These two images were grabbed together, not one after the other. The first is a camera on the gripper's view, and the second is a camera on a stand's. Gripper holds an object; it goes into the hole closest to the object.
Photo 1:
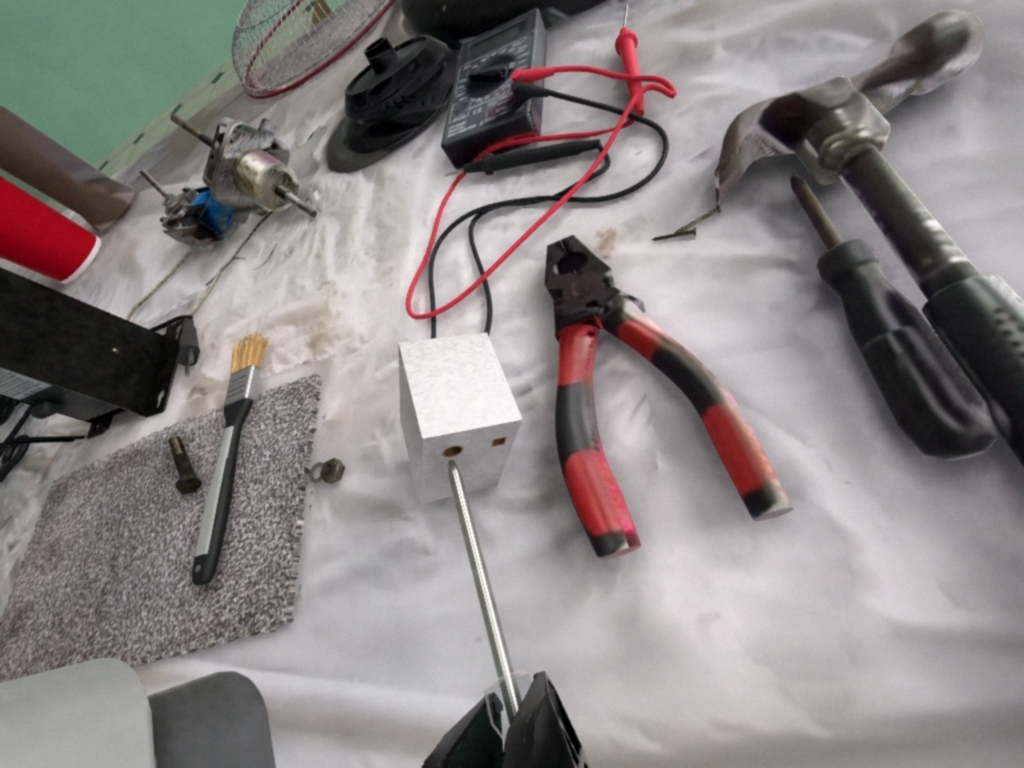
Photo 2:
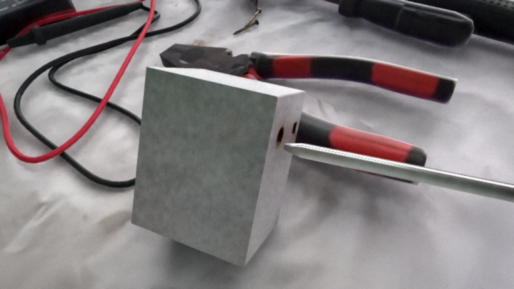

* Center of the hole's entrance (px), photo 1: (452, 451)
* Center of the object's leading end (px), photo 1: (451, 461)
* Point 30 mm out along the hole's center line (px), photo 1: (473, 522)
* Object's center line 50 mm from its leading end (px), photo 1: (484, 589)
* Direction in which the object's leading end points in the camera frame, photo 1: [-0.30, -0.73, 0.61]
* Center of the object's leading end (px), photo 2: (284, 146)
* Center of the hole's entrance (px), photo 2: (280, 136)
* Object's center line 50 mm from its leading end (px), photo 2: (445, 179)
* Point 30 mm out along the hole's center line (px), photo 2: (367, 159)
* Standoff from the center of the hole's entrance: 2.7 mm
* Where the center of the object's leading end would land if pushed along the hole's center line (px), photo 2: (277, 144)
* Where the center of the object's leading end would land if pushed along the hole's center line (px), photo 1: (449, 455)
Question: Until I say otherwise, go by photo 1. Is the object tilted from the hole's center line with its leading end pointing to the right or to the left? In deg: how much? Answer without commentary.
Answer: Right, 1.2°
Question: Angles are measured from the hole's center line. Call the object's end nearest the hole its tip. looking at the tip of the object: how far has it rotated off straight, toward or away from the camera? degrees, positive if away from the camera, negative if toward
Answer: +4.6°
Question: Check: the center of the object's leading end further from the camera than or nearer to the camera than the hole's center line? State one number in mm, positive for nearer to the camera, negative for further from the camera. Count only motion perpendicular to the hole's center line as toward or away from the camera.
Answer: -2.5
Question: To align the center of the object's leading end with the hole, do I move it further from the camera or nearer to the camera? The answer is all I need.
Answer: Nearer
